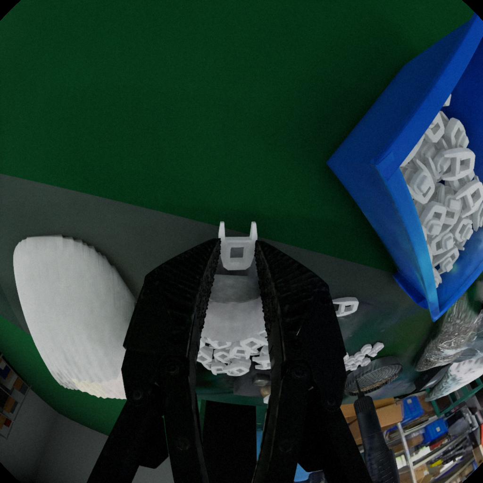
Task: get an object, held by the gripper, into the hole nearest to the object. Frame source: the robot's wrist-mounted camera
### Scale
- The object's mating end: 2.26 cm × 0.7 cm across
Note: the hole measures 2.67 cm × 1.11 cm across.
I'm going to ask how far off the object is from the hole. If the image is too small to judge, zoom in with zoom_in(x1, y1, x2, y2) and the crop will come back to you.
zoom_in(190, 210, 290, 310)
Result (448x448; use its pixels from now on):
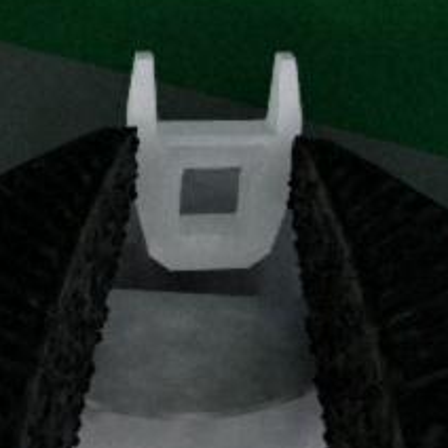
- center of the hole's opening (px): [174, 268]
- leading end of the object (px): [206, 260]
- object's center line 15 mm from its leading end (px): [211, 163]
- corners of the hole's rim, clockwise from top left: [86, 240], [266, 251], [268, 297], [77, 286]
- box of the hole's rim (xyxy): [77, 240, 268, 297]
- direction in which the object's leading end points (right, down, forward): [-0.06, 0.93, 0.37]
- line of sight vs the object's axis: 61.3 degrees
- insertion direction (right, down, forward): [-0.06, 0.87, 0.49]
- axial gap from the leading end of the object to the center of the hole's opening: 2 mm
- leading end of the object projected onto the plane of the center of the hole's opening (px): [206, 271]
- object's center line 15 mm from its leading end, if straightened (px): [212, 169]
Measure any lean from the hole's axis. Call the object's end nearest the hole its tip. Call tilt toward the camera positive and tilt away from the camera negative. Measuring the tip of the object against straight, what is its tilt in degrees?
+7.2°
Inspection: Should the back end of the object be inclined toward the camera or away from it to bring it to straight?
The back end should be inclined 7.2° toward the camera.
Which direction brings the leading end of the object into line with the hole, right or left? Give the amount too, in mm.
5 mm left
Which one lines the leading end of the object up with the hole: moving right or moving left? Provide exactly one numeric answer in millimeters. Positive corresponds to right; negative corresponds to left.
-5
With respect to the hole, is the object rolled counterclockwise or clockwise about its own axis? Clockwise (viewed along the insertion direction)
counterclockwise
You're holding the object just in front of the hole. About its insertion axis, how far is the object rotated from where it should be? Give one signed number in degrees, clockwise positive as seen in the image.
-10.0°
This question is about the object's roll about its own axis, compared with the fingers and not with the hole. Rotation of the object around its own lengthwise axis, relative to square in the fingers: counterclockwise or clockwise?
counterclockwise
